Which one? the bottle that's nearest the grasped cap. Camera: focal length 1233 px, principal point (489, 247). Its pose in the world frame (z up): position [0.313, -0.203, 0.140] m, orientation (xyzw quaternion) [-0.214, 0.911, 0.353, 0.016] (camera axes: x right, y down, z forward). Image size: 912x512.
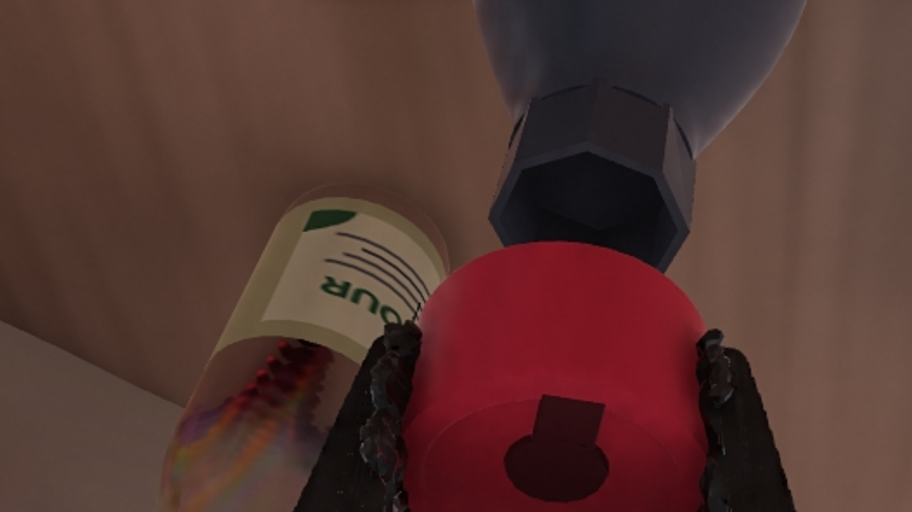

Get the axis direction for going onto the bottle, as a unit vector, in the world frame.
[0.00, 0.00, -1.00]
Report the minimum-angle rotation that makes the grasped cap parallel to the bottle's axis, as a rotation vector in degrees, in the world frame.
[-1, 5, 0]
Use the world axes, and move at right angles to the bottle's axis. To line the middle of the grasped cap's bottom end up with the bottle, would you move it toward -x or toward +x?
-x
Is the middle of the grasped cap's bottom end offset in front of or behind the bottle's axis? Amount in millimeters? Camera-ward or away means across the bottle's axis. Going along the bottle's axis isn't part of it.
7.2 mm in front
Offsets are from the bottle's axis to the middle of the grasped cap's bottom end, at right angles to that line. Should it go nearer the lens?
No
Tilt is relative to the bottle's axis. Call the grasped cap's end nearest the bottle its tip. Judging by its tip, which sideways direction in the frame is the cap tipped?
Left
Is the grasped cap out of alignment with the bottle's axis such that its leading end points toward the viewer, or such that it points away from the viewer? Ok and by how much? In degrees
0 degrees
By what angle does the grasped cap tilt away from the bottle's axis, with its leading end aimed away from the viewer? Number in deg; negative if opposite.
0
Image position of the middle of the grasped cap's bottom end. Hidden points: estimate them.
(561, 349)
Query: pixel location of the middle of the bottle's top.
(587, 225)
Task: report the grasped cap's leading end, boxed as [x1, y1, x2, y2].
[416, 239, 708, 444]
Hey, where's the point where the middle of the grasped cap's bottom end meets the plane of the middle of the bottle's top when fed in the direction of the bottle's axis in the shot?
(594, 182)
